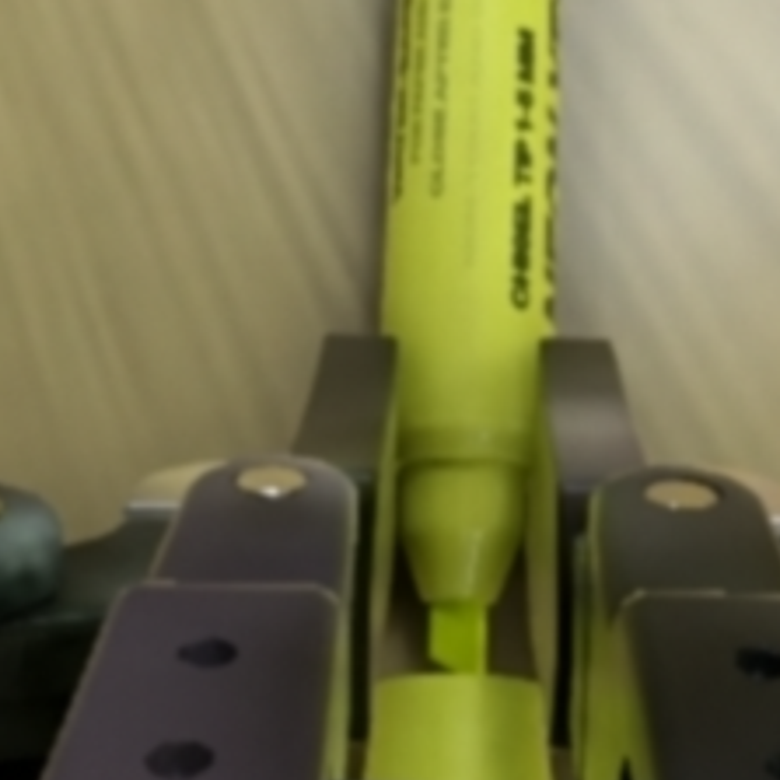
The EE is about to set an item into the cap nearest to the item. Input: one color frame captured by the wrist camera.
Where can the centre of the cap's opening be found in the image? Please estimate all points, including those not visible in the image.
(458, 688)
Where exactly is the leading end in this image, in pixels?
(466, 686)
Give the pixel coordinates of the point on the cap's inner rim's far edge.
(458, 699)
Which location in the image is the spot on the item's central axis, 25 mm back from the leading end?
(475, 413)
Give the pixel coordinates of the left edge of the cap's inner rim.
(384, 687)
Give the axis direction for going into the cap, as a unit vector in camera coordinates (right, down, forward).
[-0.01, 0.89, -0.45]
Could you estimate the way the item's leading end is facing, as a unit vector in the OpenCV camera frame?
[-0.03, 0.94, -0.33]
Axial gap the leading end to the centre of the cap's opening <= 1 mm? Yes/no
yes
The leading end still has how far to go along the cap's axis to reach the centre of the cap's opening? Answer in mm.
1 mm
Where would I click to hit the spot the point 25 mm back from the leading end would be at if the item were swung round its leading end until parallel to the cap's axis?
(469, 421)
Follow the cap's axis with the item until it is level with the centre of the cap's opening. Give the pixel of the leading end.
(466, 696)
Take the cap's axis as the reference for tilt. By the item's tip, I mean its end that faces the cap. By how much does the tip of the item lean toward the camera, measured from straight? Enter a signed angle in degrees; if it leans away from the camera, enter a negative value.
-7.2°
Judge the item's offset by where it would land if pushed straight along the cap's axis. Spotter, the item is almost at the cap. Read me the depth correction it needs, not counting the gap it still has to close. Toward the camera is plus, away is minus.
+4 mm
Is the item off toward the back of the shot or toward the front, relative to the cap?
Toward the back
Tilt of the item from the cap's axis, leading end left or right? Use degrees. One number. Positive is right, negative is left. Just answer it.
-1.2
